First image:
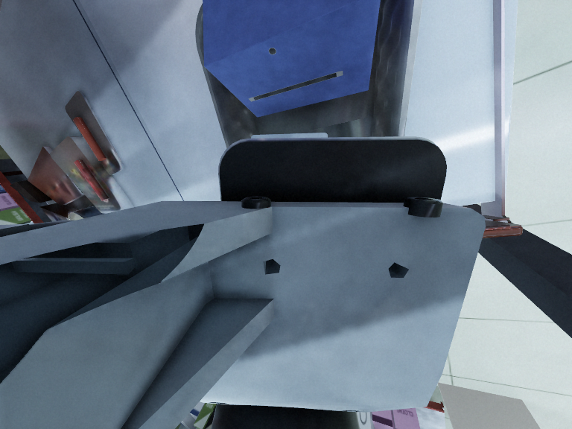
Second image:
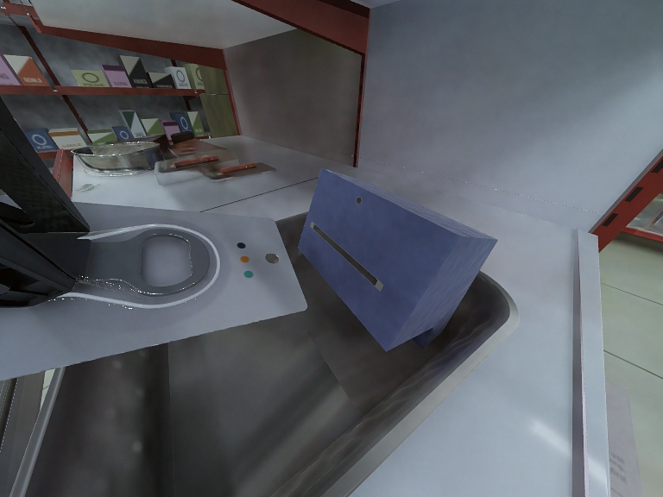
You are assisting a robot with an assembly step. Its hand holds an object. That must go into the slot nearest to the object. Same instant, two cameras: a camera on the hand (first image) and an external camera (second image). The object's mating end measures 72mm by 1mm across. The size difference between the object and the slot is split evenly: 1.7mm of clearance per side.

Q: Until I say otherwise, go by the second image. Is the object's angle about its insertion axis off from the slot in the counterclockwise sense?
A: No.
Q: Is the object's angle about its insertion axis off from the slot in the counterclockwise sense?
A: No.
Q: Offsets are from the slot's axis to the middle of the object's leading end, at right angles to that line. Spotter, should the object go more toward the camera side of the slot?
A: Yes
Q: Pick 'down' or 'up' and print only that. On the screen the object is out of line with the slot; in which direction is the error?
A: down
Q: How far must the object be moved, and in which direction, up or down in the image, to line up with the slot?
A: 4.7 mm up
